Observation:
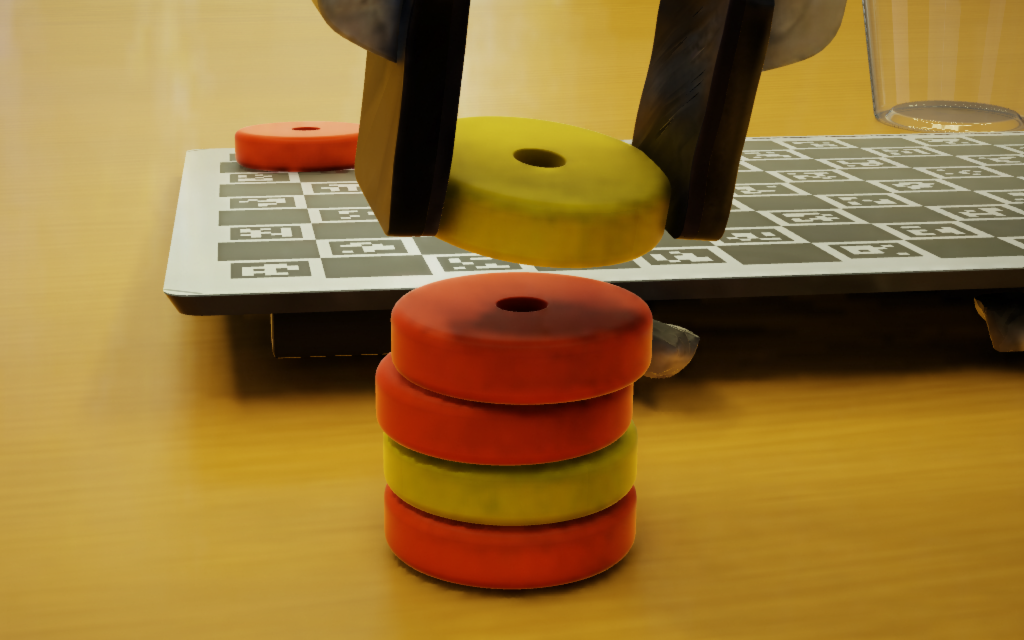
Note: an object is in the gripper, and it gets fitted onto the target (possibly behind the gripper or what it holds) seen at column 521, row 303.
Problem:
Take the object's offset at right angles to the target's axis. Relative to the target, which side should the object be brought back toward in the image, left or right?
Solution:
Left
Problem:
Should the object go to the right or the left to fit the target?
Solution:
It should go to the left.
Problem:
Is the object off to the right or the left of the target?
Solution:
It's off to the right.
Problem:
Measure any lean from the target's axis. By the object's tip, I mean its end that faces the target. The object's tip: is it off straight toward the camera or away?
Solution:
Away, by 7°.
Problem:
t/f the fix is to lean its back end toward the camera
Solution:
false
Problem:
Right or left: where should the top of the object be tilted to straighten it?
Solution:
left
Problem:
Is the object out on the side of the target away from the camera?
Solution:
No
